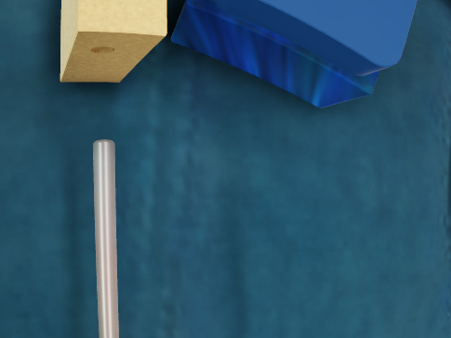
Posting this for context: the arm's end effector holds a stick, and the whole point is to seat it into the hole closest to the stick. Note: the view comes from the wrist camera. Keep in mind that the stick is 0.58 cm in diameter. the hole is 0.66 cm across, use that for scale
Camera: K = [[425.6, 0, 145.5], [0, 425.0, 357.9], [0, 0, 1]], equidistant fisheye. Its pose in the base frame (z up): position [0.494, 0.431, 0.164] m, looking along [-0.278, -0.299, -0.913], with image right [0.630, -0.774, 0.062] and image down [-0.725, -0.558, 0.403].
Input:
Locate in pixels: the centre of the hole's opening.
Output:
(102, 50)
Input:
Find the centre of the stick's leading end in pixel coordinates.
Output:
(103, 141)
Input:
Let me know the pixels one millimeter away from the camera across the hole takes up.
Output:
1.0
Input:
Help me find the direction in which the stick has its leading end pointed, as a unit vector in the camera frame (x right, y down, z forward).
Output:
[-0.02, -0.95, -0.30]
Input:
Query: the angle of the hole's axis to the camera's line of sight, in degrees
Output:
72
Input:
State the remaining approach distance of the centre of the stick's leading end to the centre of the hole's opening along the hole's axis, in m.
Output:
0.0275 m
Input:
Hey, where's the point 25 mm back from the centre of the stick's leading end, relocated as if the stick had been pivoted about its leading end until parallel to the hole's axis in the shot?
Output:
(105, 229)
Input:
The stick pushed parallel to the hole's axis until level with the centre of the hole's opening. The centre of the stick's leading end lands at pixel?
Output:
(103, 48)
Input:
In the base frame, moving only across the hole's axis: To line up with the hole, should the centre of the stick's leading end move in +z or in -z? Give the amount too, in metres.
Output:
0.0017 m -z
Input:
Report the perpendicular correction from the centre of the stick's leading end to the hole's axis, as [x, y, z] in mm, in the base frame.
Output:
[-0.2, 0.2, -1.7]
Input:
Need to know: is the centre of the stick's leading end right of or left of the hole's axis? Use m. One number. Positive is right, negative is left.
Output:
0.0002
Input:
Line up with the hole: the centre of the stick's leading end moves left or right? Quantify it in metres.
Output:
0.0002 m left
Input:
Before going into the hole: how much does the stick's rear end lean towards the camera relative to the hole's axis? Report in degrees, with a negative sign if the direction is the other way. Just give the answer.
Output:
7
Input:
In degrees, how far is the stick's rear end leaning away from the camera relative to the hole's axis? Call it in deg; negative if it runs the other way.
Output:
-7
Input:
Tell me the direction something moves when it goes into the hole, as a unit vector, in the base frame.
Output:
[0.77, 0.63, 0.00]
